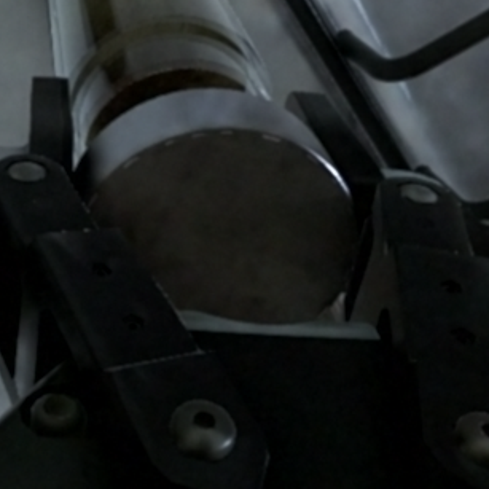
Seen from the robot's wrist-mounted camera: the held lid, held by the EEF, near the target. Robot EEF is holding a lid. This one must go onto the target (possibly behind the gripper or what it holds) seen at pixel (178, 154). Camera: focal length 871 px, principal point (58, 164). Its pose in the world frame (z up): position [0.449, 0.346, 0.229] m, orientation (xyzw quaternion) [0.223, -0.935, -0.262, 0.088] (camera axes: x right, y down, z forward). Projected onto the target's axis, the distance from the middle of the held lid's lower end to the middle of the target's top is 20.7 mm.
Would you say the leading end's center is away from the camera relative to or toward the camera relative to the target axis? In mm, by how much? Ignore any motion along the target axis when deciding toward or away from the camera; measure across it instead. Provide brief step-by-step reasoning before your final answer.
Leading end at (197, 211), target at (178, 154)
Gap along the axis ≈ 20.7 mm
Pushed straight on, it lands at (177, 147)
Its miss has a component of 7.5 px toward the camera
Scale that way ≈ 4.51 px/mm
Offset = 7.5 / 4.51 = 1.7 mm
Final answer: 1.7 mm toward
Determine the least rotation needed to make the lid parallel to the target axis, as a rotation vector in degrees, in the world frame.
[-3, -3, 0]
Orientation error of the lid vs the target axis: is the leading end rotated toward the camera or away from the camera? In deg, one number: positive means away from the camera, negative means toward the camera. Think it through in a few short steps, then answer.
If it were straight, the lid would be seen about 37° from end-on
It's seen about 33° from end-on
Its tail end leans 37 - 33 = 4° toward the camera, so its leading end points away from the camera
Final answer: +4
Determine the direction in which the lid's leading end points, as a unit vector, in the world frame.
[-0.05, 0.05, -1.00]
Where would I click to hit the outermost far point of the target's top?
(203, 233)
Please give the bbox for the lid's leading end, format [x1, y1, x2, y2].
[63, 87, 332, 318]
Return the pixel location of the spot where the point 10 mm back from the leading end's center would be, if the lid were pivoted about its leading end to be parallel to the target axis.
(209, 247)
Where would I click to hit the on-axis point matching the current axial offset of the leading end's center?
(198, 219)
